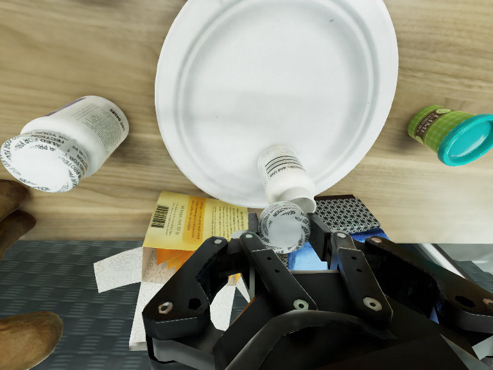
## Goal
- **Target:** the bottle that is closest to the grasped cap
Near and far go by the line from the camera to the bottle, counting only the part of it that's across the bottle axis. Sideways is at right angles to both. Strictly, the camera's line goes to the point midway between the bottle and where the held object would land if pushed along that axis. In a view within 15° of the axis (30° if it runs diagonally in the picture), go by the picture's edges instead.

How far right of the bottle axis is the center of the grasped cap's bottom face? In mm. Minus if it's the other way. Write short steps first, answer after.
Leading end at (281, 221), bottle at (298, 210)
Gap along the axis ≈ 6.6 mm
Pushed straight on, it lands at (279, 215)
Its miss has a component of 19.1 px left
Scale that way ≈ 1.18 px/mm
Offset = 19.1 / 1.18 = 16.2 mm
=> -16.2
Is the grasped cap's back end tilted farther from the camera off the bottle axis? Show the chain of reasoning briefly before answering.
Leading end at (281, 221)
10 mm back along its center line: (284, 227)
If it were straight, that would be at (285, 231)
The difference has a component of 2.7 px closer to the camera
At about 0.8 px/mm, that's 2.7 / 0.8 = 3.4 mm
Its back end leans asin(3.4 / 10) = 20° that way, so its leading end points farther from the camera
=> no
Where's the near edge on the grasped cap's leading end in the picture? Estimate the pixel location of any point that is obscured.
(273, 202)
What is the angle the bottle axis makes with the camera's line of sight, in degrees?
49
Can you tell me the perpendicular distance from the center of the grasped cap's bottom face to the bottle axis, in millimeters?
16.2
